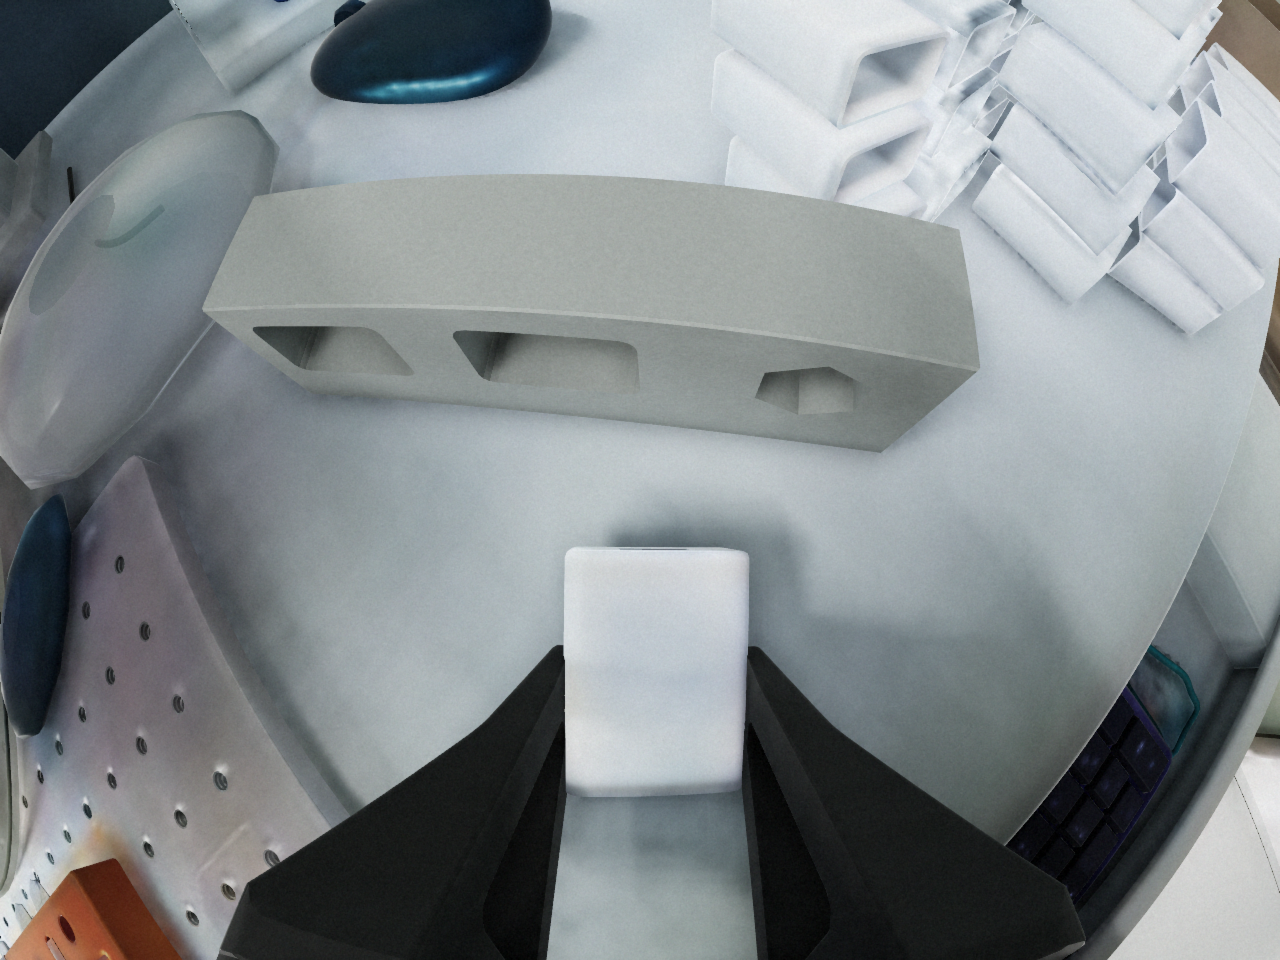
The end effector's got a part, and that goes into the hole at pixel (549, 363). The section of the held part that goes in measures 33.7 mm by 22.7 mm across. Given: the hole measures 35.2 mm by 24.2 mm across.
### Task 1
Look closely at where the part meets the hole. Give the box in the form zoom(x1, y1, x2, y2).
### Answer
zoom(330, 170, 1050, 890)
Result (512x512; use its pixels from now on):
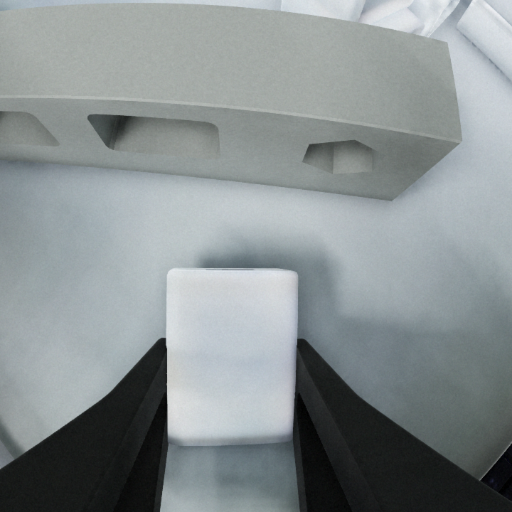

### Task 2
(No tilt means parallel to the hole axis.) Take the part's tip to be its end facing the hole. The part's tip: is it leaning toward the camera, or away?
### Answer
toward

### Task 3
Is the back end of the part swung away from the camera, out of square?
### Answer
Yes

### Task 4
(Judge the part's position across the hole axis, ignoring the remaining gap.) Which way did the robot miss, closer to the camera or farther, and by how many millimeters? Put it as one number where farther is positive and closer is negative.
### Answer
+5 mm

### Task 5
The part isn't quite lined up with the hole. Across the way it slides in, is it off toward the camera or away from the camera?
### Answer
away

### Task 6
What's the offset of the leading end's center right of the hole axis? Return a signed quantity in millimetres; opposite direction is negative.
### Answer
25

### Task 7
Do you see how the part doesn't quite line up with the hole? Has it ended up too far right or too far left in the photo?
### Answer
It's ended up too far right.

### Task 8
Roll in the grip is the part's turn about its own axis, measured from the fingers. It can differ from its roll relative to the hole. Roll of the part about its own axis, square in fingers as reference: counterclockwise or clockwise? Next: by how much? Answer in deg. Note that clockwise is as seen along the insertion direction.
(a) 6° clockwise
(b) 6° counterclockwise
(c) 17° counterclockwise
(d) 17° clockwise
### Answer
a

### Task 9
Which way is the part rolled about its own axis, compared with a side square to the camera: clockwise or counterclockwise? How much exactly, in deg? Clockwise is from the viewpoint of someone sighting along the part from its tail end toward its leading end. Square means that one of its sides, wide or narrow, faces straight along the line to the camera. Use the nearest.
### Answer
Clockwise, 6°

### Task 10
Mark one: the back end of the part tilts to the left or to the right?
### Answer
right

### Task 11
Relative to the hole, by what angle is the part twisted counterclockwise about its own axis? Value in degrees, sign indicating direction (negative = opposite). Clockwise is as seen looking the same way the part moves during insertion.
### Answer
-7

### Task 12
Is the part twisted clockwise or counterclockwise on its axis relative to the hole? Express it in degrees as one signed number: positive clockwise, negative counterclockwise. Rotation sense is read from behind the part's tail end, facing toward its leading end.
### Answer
7

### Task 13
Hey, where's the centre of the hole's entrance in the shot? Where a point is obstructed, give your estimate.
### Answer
(156, 137)

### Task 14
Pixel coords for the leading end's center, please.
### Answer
(230, 269)

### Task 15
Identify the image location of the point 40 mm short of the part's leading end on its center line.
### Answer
(228, 409)

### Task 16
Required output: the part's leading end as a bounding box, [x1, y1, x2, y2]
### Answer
[166, 267, 301, 271]

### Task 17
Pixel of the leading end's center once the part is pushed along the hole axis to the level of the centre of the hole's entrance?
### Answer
(243, 159)

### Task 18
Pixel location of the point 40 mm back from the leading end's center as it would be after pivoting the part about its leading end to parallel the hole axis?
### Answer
(211, 415)
